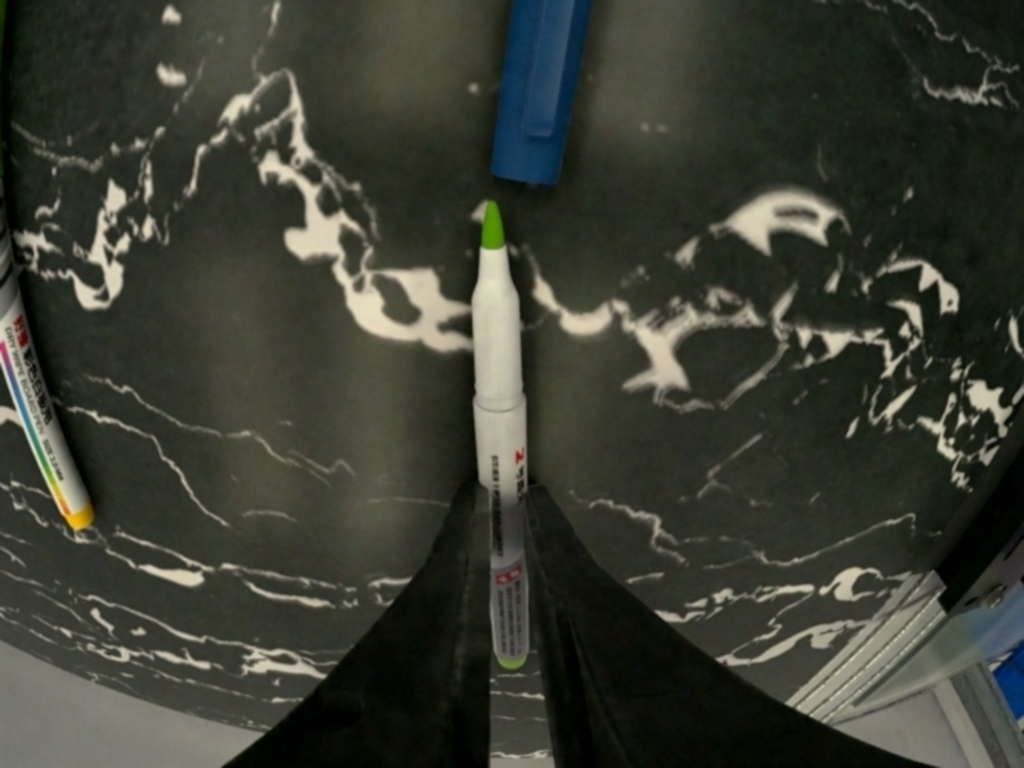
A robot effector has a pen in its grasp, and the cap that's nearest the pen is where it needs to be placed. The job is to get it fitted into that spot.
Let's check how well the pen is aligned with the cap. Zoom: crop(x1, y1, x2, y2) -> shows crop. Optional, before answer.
crop(340, 70, 620, 350)
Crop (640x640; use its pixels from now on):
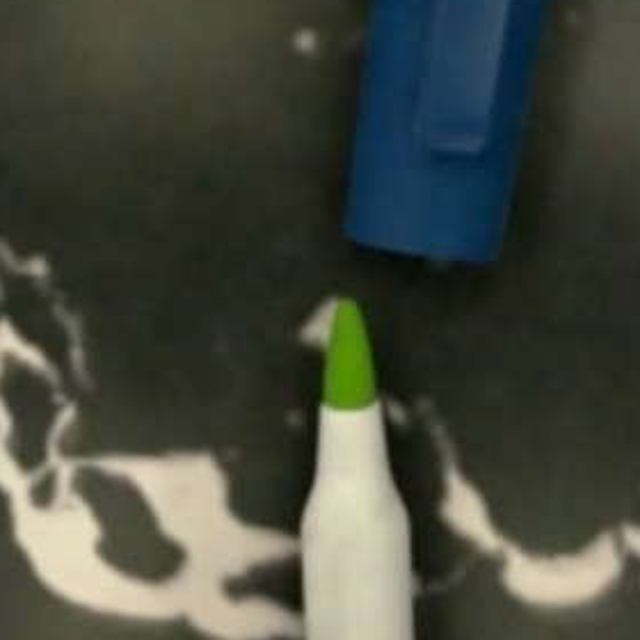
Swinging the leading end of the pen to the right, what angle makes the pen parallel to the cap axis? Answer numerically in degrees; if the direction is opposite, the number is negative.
10
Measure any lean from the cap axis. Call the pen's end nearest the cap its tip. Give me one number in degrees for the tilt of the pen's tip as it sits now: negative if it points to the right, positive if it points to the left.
+10°
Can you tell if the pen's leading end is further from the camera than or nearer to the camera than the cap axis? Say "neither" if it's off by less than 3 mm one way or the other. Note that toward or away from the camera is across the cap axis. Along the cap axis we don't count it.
neither
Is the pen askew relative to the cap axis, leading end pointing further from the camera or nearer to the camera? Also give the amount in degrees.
Nearer, 1°
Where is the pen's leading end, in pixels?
(346, 299)
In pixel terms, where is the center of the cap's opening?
(421, 244)
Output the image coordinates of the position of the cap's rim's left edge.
(354, 235)
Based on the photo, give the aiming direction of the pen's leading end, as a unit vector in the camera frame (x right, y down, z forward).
[-0.02, -0.86, -0.52]
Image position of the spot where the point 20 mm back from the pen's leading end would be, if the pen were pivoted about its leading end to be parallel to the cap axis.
(312, 559)
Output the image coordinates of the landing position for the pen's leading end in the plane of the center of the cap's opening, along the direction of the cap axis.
(355, 237)
